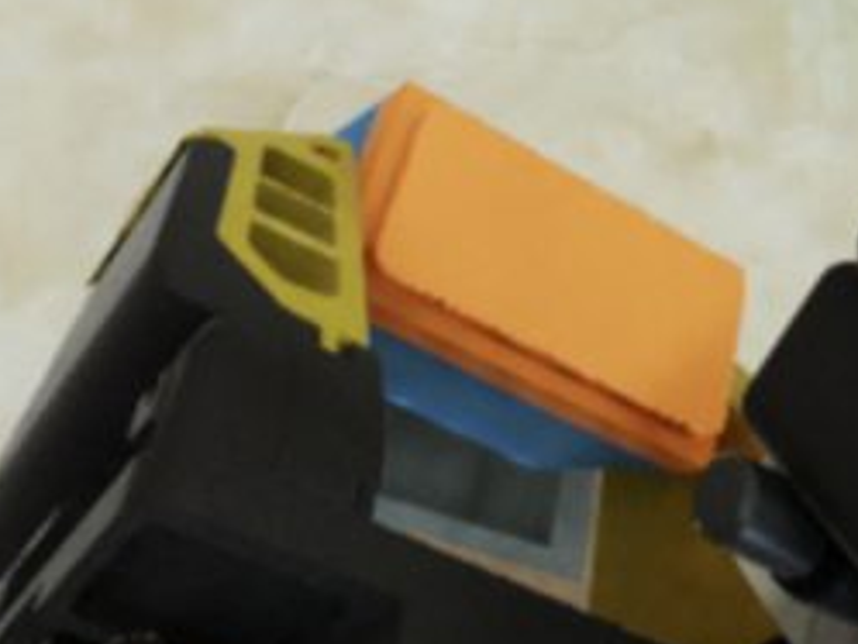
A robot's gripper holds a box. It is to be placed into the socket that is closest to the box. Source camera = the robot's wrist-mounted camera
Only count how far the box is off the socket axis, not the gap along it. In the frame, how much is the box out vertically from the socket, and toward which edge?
12.8 mm, toward the top edge

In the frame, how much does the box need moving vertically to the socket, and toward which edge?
12.8 mm, toward the bottom edge

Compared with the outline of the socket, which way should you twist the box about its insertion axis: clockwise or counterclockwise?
Twist it counterclockwise.

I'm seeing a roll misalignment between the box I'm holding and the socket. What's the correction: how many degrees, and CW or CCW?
6° CCW

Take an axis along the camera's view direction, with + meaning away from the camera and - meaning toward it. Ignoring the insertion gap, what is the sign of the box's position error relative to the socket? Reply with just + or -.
+

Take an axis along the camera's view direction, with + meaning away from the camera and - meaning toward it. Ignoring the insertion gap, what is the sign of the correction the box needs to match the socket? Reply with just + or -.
-
